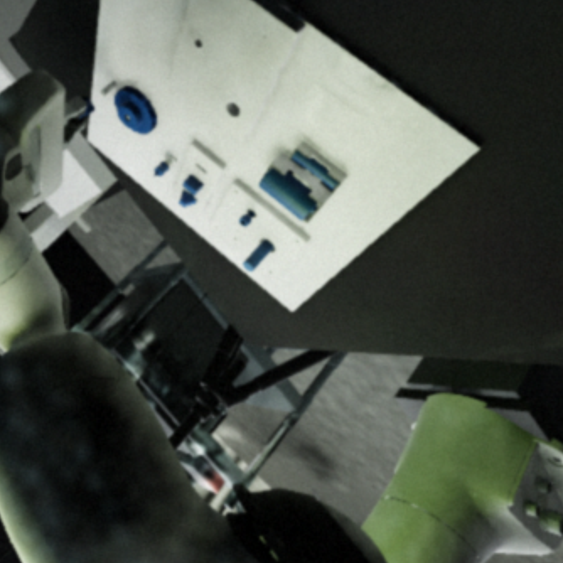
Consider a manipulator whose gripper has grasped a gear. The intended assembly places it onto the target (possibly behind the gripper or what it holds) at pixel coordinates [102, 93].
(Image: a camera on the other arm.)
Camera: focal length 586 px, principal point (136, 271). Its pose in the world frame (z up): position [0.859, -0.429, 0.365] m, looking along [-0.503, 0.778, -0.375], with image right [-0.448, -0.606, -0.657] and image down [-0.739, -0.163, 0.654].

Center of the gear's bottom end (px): (88, 103)
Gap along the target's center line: 19.8 mm
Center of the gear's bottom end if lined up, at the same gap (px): (91, 101)
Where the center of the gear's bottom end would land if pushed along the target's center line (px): (99, 94)
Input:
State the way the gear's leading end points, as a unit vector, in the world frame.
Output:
[0.01, 0.00, -1.00]
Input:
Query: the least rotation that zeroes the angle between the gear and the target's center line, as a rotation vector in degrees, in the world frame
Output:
[0, 0, 0]
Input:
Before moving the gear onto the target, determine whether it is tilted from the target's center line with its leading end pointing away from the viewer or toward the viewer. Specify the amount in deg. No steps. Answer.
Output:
0 degrees
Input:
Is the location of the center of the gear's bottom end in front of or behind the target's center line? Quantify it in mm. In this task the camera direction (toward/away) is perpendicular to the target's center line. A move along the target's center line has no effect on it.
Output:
Can't tell exactly from this view: somewhere between 2.0 mm in front and 15.0 mm behind. I'd look again from closer, or from another side.
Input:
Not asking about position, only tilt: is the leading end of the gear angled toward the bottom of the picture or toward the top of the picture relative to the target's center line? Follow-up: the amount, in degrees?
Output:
0 degrees
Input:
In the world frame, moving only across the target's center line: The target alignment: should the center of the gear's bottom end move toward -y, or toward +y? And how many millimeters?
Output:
Hard to tell from this view: probably between 13.0 mm -y and 2.0 mm +y. I'd look again from closer, or from another side.
